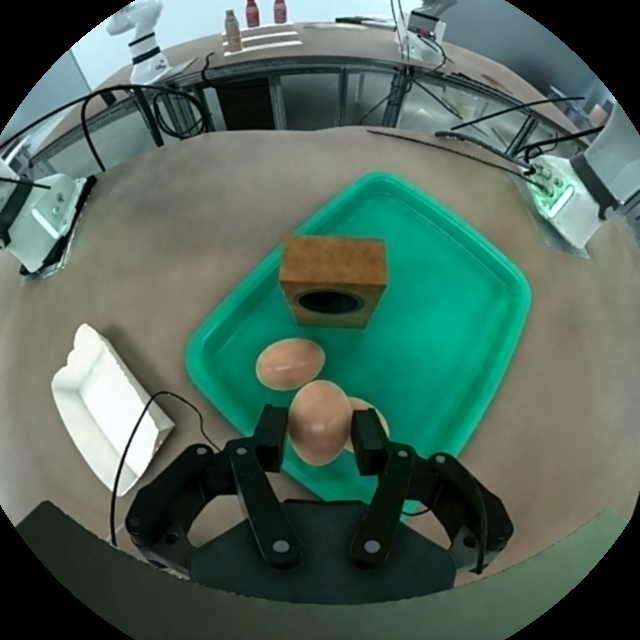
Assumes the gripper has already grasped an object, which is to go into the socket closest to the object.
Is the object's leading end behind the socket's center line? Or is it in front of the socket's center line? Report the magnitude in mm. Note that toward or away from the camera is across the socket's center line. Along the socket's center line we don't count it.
behind, 2.7 mm
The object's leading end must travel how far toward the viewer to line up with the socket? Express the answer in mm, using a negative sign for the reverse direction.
2.7
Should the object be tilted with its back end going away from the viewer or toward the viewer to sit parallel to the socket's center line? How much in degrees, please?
toward, 6 deg
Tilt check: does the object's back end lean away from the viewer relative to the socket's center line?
yes
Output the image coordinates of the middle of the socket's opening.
[328, 303]
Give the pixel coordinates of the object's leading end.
[323, 380]
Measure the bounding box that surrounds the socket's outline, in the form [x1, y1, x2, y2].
[298, 291, 358, 313]
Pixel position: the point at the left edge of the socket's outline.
[298, 302]
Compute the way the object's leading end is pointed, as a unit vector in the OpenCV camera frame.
[0.08, -0.98, 0.18]
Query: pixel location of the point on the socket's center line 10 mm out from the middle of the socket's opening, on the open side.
[327, 317]
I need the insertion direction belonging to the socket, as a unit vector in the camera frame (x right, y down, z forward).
[0.06, -0.95, 0.29]
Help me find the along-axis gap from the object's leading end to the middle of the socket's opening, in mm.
53.4 mm
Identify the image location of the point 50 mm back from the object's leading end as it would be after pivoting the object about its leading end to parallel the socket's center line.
[318, 453]
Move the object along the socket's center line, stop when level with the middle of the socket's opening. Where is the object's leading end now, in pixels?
[327, 304]
